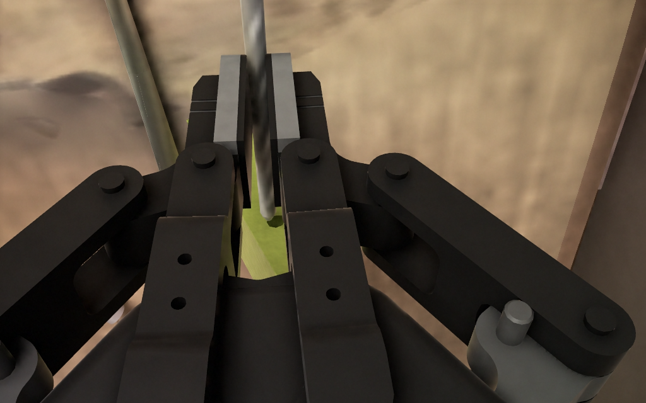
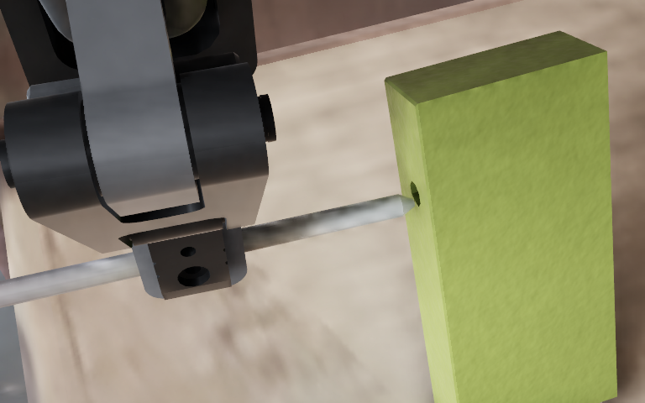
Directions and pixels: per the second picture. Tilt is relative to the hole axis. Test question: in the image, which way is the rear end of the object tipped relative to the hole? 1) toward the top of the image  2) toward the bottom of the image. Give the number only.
1
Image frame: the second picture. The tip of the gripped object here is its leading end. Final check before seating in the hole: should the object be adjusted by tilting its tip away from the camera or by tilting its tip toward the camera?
It should be adjusted by tilting its tip 3° away from the camera.
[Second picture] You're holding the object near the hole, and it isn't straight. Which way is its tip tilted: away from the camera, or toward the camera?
toward
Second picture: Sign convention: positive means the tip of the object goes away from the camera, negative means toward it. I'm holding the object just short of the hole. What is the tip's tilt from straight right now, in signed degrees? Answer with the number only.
-3
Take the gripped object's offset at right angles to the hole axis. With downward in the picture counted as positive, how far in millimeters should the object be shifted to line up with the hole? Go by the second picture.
-1.7 mm
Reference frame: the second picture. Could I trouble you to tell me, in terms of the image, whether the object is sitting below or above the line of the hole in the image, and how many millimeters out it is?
Below, 1.7 mm
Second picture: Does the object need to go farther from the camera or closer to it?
Farther from the camera, by 1.3 mm.
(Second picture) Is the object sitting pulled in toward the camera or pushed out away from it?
Pulled in toward the camera, 1.3 mm.
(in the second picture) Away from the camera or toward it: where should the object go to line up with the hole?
Away from it
